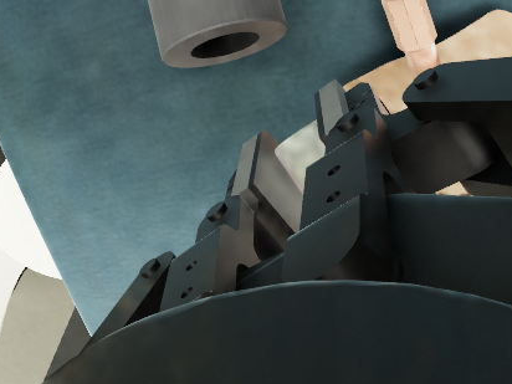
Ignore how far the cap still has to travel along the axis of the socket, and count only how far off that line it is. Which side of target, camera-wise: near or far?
Far.

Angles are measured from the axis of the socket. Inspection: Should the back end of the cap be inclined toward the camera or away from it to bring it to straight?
The back end should be inclined 3° toward the camera.

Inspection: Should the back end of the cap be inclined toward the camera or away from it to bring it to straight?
The back end should be inclined 3° toward the camera.

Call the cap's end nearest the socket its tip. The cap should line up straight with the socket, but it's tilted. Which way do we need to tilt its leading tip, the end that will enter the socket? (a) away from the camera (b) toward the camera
a

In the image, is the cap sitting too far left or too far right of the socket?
Right

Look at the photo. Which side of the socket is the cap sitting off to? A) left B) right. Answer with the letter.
B

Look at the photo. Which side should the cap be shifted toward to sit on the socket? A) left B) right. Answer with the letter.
A

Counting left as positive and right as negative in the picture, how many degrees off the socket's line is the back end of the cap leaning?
-19°
